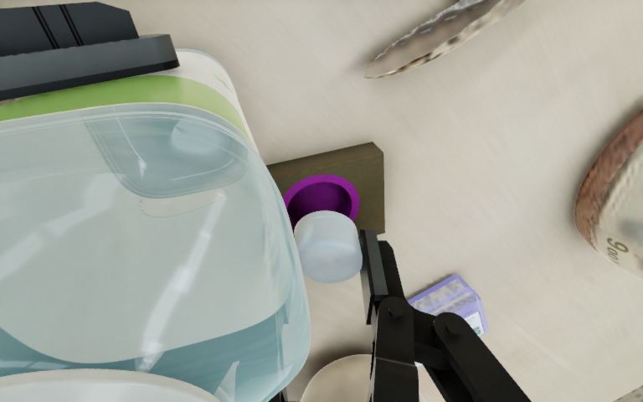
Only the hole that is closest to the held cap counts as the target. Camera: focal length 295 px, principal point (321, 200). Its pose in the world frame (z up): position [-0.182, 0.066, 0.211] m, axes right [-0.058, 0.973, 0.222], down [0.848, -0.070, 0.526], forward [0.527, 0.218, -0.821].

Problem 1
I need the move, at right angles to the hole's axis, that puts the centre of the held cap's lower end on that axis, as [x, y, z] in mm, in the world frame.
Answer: [-5.8, -0.4, 0.0]
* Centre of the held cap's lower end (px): (325, 233)
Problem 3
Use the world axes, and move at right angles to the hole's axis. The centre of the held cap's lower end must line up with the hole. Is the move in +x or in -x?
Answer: -x
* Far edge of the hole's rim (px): (329, 234)
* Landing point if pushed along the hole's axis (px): (320, 219)
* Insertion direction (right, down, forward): [-0.22, -0.53, 0.82]
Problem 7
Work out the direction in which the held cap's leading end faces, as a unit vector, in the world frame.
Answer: [-0.15, 0.23, -0.96]
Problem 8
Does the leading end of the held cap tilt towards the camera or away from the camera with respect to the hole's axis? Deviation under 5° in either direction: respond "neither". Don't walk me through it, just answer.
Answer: neither
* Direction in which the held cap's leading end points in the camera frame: [0.02, -0.65, 0.76]
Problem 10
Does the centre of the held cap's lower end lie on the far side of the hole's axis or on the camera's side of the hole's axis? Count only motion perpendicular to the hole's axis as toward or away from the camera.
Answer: Far side
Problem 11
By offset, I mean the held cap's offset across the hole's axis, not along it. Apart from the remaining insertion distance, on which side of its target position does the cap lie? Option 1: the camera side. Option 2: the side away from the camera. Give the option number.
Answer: 2
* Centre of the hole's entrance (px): (320, 210)
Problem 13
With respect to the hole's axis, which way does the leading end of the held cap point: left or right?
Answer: Right
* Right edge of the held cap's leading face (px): (356, 227)
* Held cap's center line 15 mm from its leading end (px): (325, 256)
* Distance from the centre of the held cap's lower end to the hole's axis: 6 mm
